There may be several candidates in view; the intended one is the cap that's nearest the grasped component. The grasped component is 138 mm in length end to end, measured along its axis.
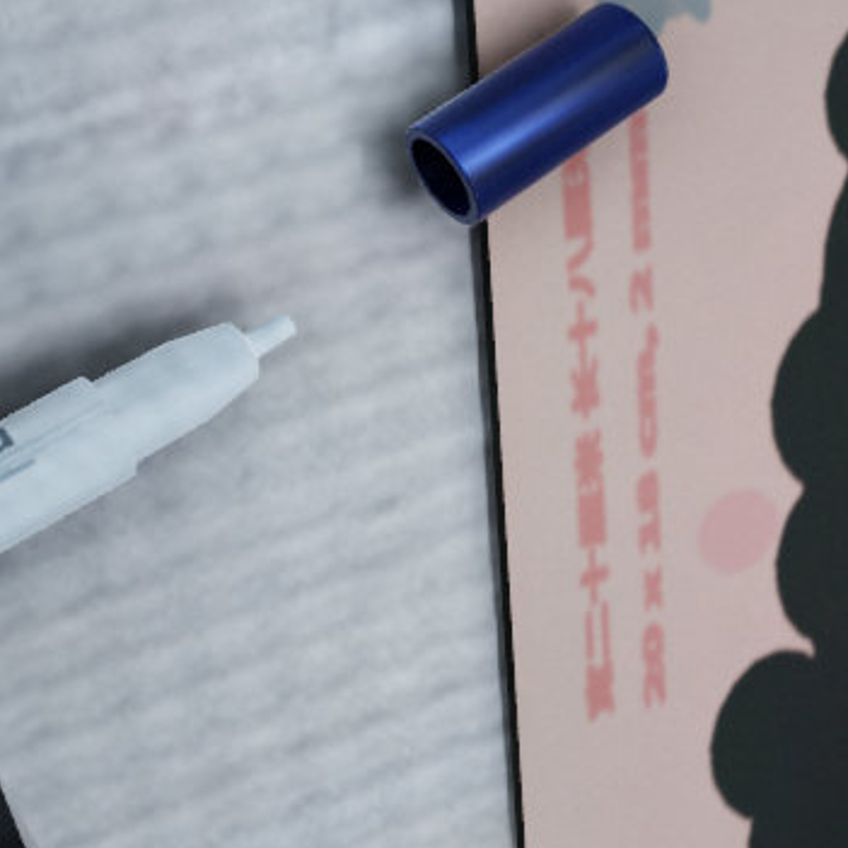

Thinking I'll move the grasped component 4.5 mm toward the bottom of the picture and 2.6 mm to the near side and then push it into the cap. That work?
Not yet. That move goes the wrong way. Swing the grasped component's back end 5° toward the bottom of the picture and 4° to the far side, pivoting on its leading end. Move the grasped component 4.5 mm toward the top of the picture and 2.6 mm to the near side. Then push it straight in.
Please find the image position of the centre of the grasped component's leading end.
(289, 323)
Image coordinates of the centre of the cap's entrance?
(440, 177)
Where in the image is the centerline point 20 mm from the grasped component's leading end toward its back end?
(153, 400)
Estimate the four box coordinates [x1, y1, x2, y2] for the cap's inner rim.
[411, 138, 470, 216]
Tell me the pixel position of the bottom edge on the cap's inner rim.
(467, 215)
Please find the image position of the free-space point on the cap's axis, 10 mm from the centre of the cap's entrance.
(377, 220)
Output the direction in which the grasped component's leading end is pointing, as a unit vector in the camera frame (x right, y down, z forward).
[0.86, -0.47, 0.21]
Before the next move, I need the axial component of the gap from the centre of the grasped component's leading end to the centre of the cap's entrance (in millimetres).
26.1
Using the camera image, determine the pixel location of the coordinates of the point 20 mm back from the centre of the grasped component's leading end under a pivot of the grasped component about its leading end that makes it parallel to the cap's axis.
(158, 413)
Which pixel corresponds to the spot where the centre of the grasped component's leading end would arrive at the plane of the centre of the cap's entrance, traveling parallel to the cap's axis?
(455, 210)
